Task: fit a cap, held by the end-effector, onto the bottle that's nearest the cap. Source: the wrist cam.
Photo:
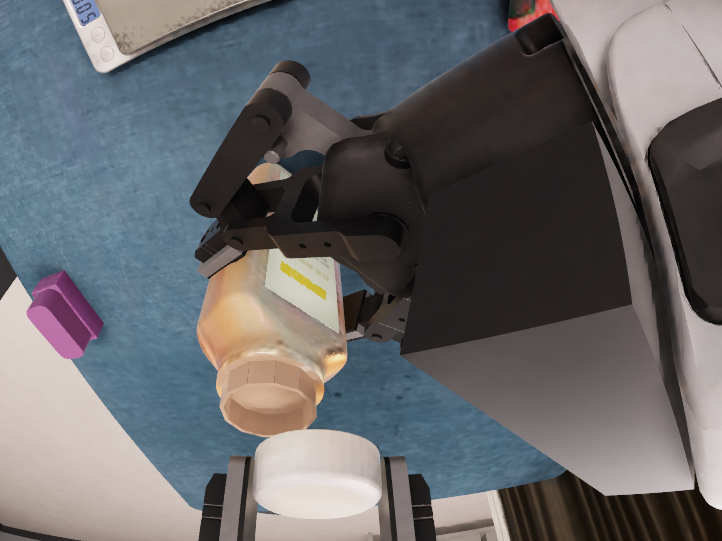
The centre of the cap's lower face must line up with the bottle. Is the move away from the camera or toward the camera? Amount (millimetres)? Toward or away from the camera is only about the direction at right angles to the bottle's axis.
Away, 4.3 mm
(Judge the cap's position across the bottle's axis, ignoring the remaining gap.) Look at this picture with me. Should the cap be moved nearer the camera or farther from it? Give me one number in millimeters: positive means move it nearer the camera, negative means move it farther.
-4.3 mm
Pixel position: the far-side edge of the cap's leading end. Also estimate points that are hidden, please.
x=313, y=481
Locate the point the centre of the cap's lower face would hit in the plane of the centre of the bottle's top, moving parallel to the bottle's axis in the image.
x=316, y=407
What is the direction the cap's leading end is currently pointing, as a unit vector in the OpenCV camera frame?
[-0.01, -0.70, 0.71]
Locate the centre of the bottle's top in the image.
x=268, y=413
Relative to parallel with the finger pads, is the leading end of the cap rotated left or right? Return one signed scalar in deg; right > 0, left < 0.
0
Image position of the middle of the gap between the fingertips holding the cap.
x=317, y=483
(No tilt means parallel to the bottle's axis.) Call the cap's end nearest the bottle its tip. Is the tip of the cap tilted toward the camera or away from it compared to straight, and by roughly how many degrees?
Toward the camera, 2°
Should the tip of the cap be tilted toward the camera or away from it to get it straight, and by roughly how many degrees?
Away from the camera, 2°
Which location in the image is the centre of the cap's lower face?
x=317, y=457
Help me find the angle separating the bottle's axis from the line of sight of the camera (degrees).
56°
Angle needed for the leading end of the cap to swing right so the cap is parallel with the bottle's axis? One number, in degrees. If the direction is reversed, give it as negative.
-1
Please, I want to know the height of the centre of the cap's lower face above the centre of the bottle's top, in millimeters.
20.1 mm
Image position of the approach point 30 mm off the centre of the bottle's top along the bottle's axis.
x=263, y=488
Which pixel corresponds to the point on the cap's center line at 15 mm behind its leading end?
x=317, y=500
